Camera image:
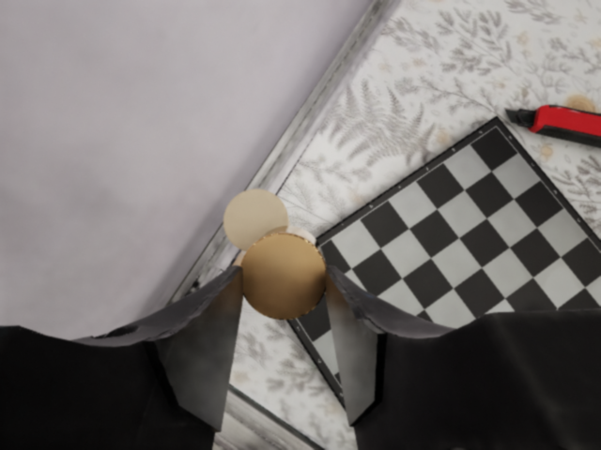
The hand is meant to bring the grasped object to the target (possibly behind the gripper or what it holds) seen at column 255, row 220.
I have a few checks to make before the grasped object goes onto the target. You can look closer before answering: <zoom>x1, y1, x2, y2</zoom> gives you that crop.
<zoom>120, 110, 390, 380</zoom>
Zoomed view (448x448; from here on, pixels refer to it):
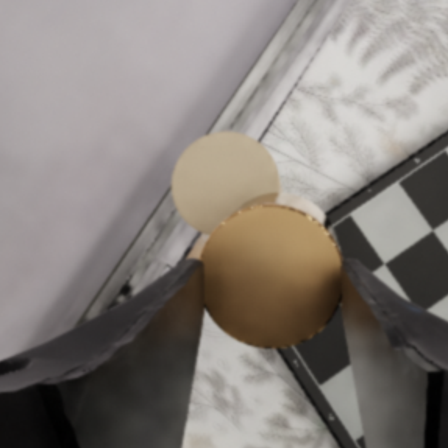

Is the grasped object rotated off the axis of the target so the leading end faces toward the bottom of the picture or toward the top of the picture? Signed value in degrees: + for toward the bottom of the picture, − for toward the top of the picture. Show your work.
Leading end at (279, 251)
30 mm back along its center line: (272, 272)
If it were straight, that would be at (274, 248)
The difference has a component of 23.8 px toward the bottom of the picture
At about 3.36 px/mm, that's 23.8 / 3.36 = 7.1 mm
Its rear end leans asin(7.1 / 30) = 14° that way, so its leading end points toward the top of the picture
So: -14

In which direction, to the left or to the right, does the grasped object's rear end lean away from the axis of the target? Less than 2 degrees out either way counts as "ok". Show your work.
Leading end at (279, 251)
30 mm back along its center line: (272, 272)
If it were straight, that would be at (274, 248)
The difference has a component of 2.1 px to the left
At about 3.34 px/mm, that's 2.1 / 3.34 = 0.6 mm
Its rear end leans asin(0.6 / 30) = 1° that way, so its leading end points to the right
So: ok

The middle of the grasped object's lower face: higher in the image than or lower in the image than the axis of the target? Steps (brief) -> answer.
Leading end at (279, 251), target at (224, 183)
Gap along the axis ≈ 13.5 mm
Pushed straight on, it lands at (280, 252)
Its miss has a component of 68.9 px toward the bottom of the picture
Scale that way ≈ 2.54 px/mm
Offset = 68.9 / 2.54 = 27.1 mm
So: lower

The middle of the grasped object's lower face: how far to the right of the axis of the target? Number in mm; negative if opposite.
22.2

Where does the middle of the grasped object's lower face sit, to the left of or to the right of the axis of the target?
right

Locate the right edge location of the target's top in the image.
(279, 183)

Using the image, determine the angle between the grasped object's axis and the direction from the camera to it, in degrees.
13

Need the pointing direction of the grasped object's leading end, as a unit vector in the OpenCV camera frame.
[0.02, -0.09, 1.00]

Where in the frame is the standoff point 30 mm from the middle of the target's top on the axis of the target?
(211, 168)

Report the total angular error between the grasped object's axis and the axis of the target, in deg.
14
